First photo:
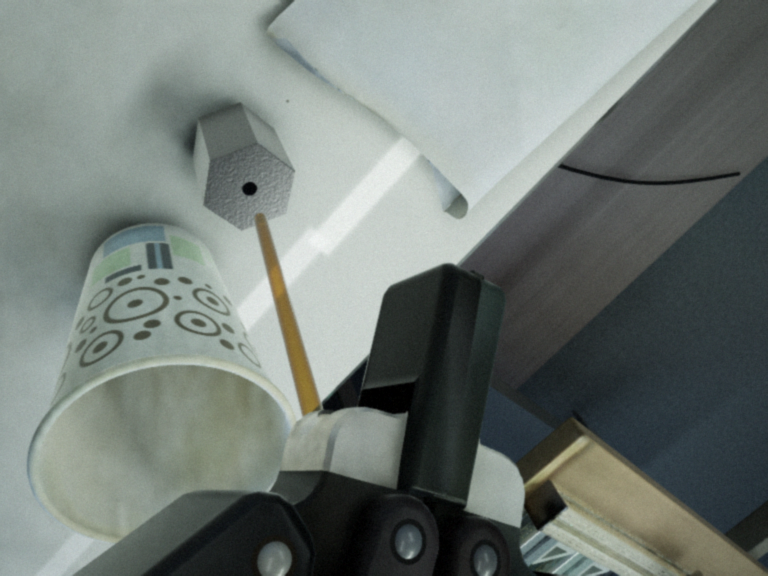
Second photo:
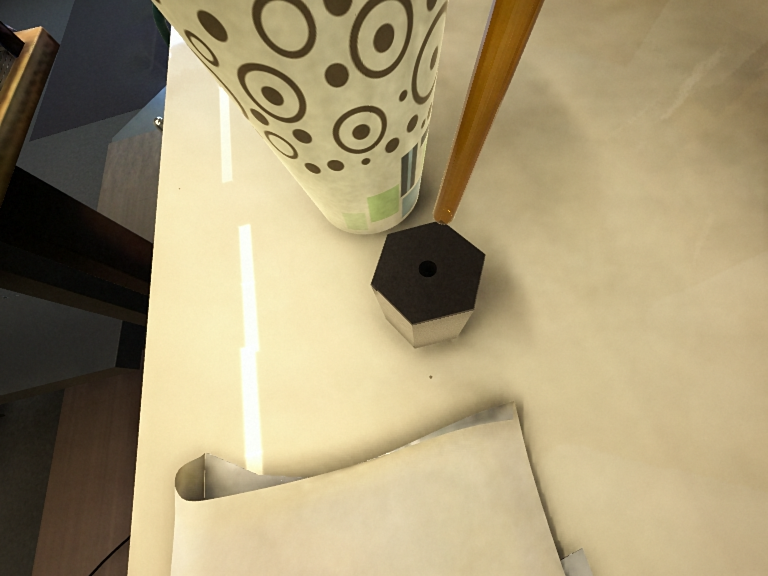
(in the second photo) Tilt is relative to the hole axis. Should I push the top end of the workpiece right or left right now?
Left
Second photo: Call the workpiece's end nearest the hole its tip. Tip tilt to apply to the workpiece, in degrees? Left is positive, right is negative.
-7°
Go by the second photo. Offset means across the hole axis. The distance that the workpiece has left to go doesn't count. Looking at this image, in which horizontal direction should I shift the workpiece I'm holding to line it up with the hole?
To the left.
